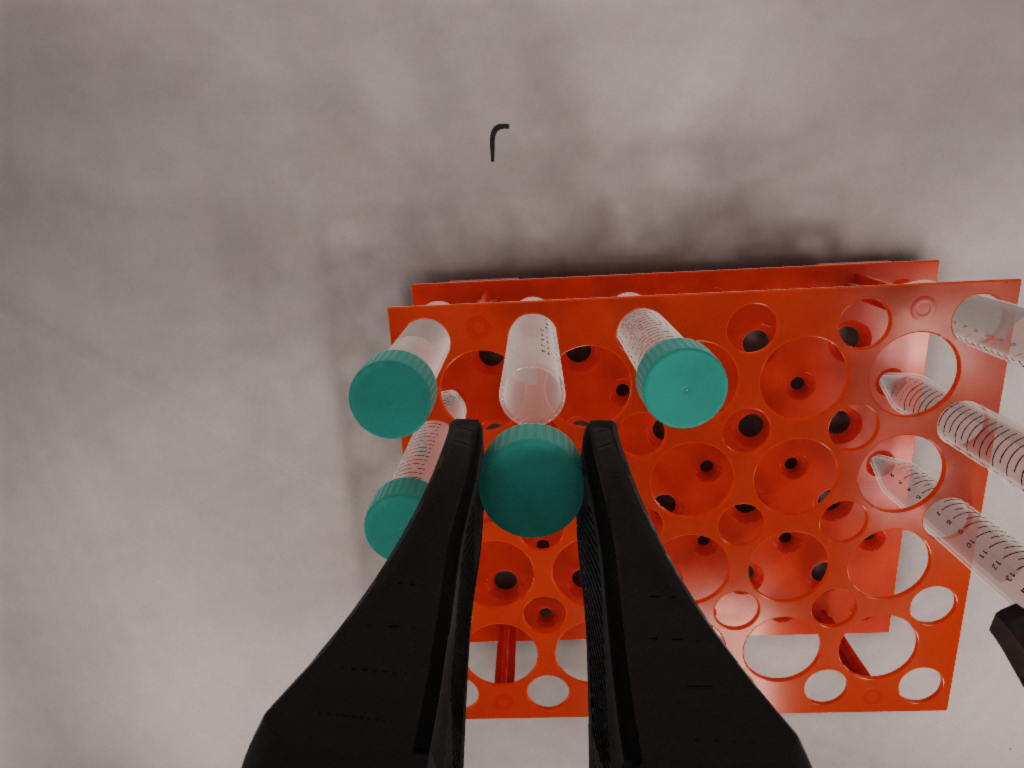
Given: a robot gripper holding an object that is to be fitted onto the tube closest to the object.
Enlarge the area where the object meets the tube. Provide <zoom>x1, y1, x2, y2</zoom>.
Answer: <zoom>400, 290, 620, 510</zoom>
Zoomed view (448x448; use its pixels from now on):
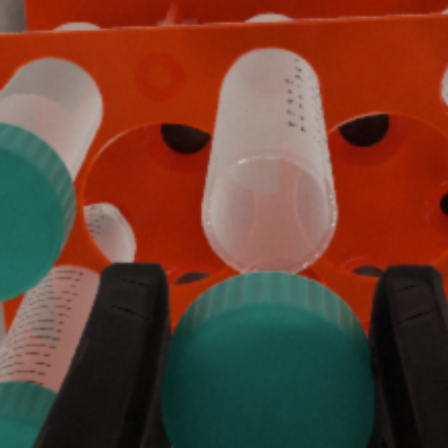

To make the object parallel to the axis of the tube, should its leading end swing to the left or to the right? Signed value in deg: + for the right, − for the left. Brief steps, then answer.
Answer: Leading end at (269,368)
10 mm back along its center line: (268,406)
If it were straight, that would be at (268,411)
The difference has a component of 0.6 px to the left
At about 10.32 px/mm, that's 0.6 / 10.32 = 0.1 mm
Its rear end leans asin(0.1 / 10) = 1° that way, so its leading end points to the right
=> -1

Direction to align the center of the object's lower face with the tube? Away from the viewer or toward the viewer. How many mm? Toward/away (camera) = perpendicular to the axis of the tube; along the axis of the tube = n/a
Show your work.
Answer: Leading end at (269,368), tube at (269,214)
Gap along the axis ≈ 29.2 mm
Pushed straight on, it lands at (269,269)
Its miss has a component of 54.8 px away from the viewer
Scale that way ≈ 7.64 px/mm
Offset = 54.8 / 7.64 = 7.2 mm
=> toward, 7.2 mm

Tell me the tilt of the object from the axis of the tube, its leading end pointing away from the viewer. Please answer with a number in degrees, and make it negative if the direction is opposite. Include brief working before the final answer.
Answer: Leading end at (269,368)
10 mm back along its center line: (268,406)
If it were straight, that would be at (268,411)
The difference has a component of 5.6 px toward the viewer
At about 9.36 px/mm, that's 5.6 / 9.36 = 0.6 mm
Its rear end leans asin(0.6 / 10) = 3° that way, so its leading end points away from the viewer
=> +3
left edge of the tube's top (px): (200,214)
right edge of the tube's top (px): (338,214)
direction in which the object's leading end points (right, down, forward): [0.04, -0.24, 0.97]
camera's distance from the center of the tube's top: 16.8 cm
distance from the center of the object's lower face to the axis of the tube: 7.2 mm
